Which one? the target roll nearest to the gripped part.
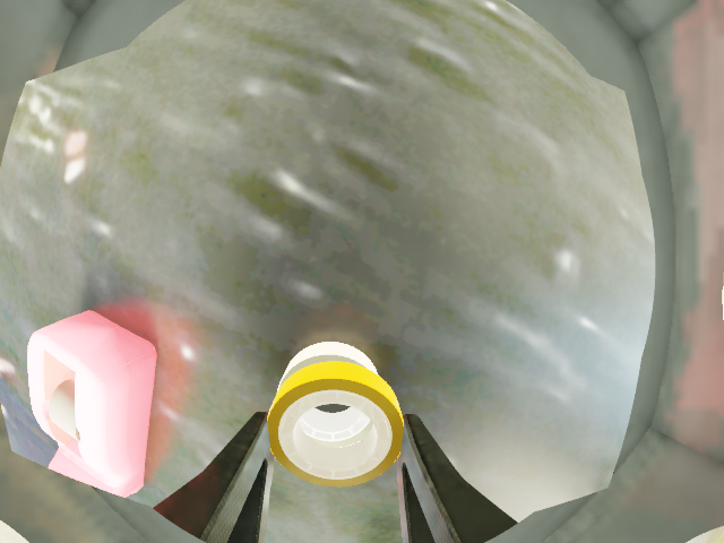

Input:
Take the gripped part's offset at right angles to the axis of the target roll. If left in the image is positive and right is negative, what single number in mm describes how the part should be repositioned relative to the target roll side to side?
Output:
+2 mm

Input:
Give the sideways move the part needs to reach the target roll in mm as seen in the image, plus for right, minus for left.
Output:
-2 mm

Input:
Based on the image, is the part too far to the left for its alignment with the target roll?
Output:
No

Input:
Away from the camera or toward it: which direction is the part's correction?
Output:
Away from the camera.

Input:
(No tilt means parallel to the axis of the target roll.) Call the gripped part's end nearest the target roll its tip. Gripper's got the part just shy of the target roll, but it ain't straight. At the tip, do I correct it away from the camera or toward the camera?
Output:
Away

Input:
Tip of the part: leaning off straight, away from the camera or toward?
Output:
Toward
